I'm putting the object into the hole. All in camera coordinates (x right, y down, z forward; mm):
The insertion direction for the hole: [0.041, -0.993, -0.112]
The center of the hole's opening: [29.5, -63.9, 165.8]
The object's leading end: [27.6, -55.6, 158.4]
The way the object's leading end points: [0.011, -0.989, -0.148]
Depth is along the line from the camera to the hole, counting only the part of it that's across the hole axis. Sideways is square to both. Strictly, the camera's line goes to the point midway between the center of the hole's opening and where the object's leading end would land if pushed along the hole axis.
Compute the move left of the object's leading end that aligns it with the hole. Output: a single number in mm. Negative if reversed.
-0.2

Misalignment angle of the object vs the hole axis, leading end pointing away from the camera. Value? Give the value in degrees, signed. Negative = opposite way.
-2

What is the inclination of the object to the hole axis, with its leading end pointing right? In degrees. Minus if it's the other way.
-1

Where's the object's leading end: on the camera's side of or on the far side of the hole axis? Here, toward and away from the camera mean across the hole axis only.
Camera's side
